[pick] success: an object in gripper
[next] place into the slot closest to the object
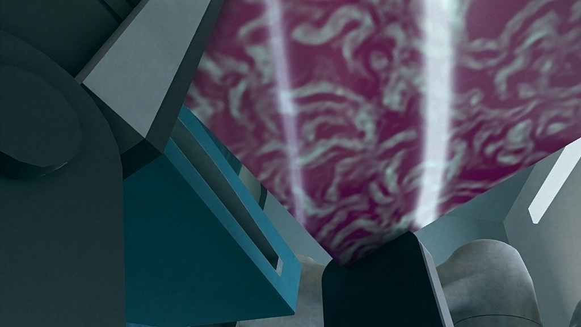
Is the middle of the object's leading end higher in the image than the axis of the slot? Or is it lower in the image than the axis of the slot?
lower
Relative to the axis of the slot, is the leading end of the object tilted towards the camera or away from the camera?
towards
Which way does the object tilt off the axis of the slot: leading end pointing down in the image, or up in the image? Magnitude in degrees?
down, 18 deg
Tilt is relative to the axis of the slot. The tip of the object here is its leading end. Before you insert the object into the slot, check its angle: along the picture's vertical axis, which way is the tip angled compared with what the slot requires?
Down
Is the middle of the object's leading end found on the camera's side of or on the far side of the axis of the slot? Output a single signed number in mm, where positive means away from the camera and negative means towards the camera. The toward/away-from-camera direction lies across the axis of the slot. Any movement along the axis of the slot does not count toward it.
-7
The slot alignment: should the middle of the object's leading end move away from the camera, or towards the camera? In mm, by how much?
away, 7 mm
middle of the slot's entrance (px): (210, 172)
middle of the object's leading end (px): (261, 184)
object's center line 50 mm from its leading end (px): (532, 7)
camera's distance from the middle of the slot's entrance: 9.0 cm
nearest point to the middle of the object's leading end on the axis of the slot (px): (272, 155)
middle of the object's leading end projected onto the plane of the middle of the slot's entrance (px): (195, 200)
